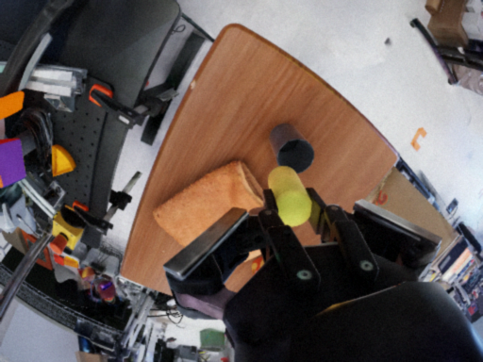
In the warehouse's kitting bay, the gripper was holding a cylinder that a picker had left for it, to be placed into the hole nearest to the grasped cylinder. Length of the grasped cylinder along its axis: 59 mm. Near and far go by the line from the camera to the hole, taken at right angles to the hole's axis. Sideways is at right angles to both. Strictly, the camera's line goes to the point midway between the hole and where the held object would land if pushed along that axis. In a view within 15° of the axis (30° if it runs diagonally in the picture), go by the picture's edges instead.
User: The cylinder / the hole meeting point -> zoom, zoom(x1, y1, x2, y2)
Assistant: zoom(200, 100, 350, 250)
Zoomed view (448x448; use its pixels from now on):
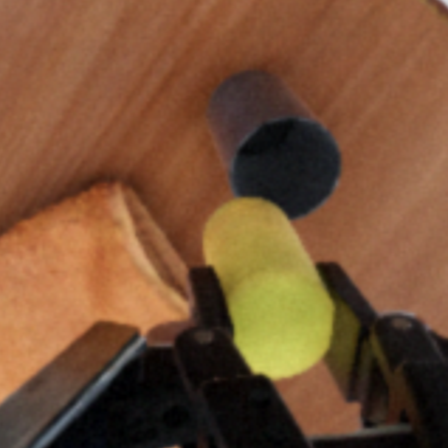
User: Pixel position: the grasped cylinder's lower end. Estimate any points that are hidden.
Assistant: [247, 239]
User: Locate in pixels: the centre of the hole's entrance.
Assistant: [286, 171]
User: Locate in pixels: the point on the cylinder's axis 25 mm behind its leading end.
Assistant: [258, 271]
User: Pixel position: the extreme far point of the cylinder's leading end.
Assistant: [265, 276]
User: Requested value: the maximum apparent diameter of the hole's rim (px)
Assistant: 110
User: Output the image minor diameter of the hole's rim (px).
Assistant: 96
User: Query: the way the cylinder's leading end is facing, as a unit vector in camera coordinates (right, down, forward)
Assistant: [0.05, -0.37, 0.93]
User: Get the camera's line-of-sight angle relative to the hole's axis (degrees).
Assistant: 30
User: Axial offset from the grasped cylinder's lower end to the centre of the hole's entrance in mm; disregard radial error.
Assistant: 34 mm
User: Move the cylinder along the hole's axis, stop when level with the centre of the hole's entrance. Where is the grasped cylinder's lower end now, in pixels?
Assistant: [229, 191]
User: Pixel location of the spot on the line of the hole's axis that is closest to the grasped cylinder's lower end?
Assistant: [312, 216]
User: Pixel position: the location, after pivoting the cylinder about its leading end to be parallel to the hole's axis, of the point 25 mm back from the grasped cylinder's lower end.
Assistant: [263, 284]
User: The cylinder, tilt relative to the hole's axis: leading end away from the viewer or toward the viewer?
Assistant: Away
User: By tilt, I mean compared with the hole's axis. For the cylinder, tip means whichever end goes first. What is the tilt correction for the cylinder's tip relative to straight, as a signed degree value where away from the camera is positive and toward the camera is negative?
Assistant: -11°
